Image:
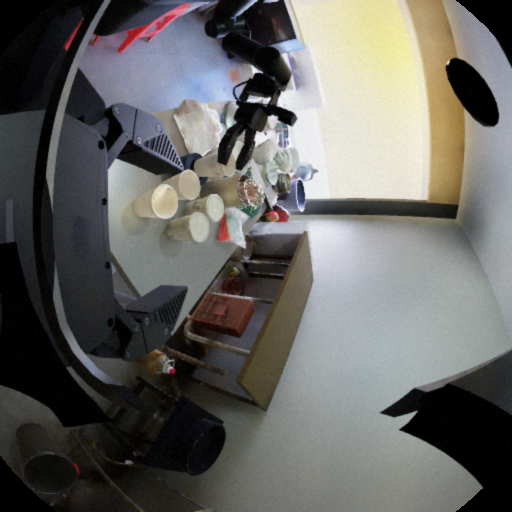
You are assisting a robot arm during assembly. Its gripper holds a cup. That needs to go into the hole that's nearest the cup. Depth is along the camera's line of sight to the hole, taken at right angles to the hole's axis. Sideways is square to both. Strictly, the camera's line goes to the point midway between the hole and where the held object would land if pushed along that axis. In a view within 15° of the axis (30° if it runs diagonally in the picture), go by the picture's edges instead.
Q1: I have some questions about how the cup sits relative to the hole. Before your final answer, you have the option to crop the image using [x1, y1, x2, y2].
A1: [170, 120, 270, 220]
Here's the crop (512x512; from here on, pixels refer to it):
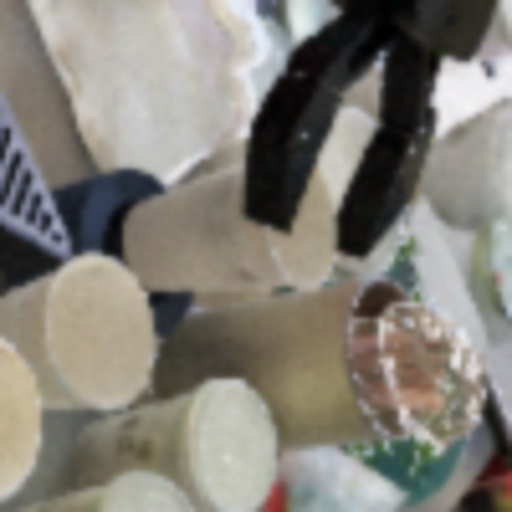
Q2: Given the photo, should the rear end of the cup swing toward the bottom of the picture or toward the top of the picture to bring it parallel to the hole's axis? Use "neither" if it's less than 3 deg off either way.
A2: neither
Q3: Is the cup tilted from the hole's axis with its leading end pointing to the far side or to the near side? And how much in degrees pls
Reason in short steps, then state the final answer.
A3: If it were straight, the cup would be seen about 51° from end-on
It's seen about 54° from end-on
Its rear end leans 54 - 51 = 3° to the far side, so its leading end points to the near side
=> 3 deg to the near side
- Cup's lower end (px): (150, 246)
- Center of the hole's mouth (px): (141, 253)
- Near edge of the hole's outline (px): (105, 262)
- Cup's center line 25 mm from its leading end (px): (185, 239)
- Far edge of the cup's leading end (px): (175, 240)
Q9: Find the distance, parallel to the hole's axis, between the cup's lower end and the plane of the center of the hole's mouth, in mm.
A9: Hard to tell from this far: roughly 0 to 18 mm. A closer look would help.
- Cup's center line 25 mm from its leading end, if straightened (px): (183, 238)
